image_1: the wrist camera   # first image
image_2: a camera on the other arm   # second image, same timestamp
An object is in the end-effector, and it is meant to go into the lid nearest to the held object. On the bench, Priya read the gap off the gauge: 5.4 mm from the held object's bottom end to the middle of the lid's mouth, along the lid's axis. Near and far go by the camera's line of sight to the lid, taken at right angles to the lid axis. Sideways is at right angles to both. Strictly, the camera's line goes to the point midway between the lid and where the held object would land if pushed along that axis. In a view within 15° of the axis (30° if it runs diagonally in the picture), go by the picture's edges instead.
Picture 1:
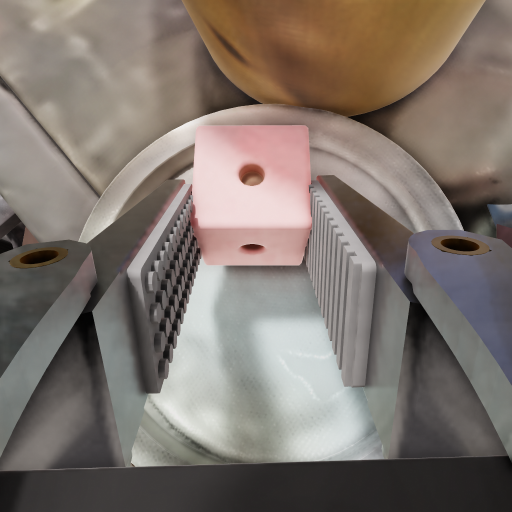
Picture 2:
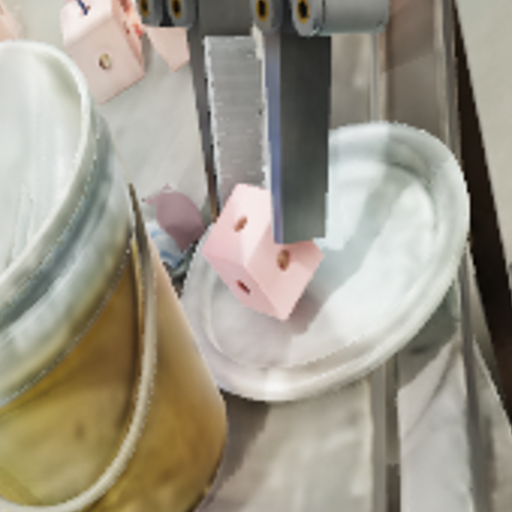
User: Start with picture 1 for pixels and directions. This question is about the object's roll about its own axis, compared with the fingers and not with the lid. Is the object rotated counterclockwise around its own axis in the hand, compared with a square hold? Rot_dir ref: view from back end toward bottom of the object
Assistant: No
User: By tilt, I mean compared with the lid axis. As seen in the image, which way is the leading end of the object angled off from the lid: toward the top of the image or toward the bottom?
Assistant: bottom
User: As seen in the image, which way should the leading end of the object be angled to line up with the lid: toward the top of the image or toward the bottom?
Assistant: top
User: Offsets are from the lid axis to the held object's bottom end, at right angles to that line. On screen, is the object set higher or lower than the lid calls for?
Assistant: higher
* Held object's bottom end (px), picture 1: (253, 222)
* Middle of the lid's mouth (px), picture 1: (263, 288)
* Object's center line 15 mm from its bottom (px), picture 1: (252, 200)
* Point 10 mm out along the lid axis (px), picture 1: (261, 283)
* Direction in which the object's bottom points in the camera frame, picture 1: [0.01, 0.34, 0.94]
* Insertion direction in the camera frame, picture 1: [0.09, 0.21, 0.97]
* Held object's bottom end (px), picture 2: (283, 281)
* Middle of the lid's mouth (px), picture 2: (313, 251)
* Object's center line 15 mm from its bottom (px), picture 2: (262, 253)
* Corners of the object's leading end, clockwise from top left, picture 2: (280, 242), (325, 255), (286, 322), (243, 306)
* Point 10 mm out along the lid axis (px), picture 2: (303, 229)
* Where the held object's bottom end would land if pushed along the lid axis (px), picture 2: (288, 292)
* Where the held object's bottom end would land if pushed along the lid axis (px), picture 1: (254, 227)
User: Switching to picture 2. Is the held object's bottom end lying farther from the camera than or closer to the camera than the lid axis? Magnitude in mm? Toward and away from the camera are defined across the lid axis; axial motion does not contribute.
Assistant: 12.2 mm closer
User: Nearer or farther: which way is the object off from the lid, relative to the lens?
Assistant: Nearer
